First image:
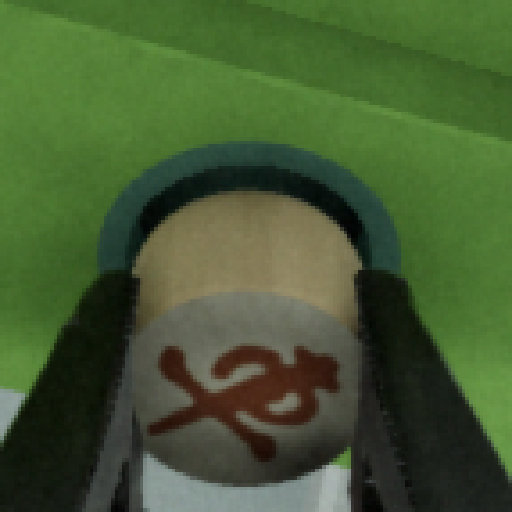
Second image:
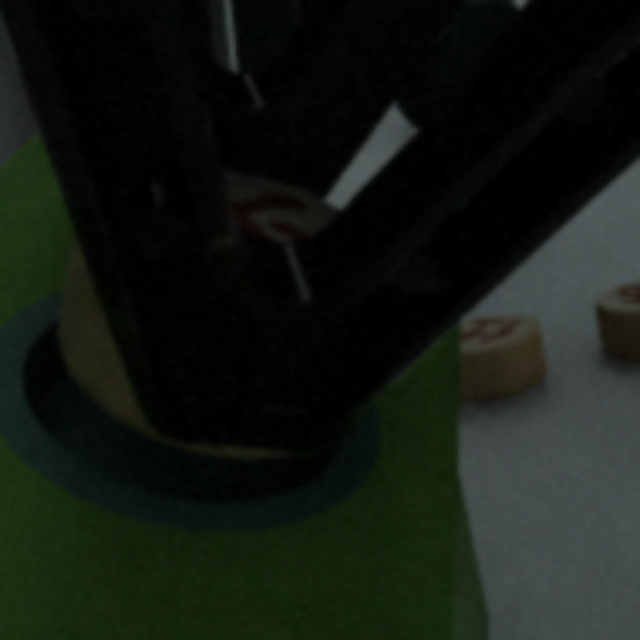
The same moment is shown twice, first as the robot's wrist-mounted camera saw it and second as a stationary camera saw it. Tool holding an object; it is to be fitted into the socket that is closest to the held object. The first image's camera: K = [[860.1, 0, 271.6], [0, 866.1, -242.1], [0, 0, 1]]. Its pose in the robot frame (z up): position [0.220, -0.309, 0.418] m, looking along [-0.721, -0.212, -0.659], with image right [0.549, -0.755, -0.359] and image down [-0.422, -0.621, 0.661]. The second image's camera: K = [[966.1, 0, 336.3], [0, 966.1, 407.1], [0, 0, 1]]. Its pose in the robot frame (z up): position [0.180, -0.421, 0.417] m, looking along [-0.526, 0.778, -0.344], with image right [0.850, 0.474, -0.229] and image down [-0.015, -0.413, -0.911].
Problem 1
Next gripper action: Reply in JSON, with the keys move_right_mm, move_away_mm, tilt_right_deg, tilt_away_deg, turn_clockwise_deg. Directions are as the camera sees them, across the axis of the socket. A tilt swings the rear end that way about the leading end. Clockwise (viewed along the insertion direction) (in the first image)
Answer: {"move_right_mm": 0.0, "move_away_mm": 1.0, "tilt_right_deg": -1, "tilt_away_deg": 2, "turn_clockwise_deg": 0}

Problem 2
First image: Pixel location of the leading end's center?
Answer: x=248, y=279

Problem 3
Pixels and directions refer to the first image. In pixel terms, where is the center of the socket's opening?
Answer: x=248, y=263

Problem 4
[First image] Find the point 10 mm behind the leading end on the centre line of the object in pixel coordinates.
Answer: x=246, y=369

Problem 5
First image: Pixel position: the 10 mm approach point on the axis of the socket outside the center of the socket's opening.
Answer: x=245, y=351

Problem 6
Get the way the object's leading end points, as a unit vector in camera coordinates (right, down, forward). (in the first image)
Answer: [-0.01, -0.29, 0.96]

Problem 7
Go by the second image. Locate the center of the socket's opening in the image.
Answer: x=191, y=388

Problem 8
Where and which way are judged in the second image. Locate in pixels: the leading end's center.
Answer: x=208, y=363

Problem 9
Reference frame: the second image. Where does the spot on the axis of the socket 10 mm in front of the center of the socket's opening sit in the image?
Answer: x=214, y=288

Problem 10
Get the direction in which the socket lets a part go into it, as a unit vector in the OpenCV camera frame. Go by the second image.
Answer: [-0.27, 0.77, 0.57]

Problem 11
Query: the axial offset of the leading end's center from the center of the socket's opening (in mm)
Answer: 3

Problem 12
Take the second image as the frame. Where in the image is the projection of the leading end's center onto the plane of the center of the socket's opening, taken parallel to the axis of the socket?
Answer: x=202, y=389

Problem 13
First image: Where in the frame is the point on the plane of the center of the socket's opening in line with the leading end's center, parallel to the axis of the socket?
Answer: x=248, y=256

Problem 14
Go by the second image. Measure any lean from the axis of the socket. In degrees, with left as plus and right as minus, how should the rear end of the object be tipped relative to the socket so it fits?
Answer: +3°

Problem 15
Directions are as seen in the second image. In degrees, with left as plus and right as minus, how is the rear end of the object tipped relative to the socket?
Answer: -3°
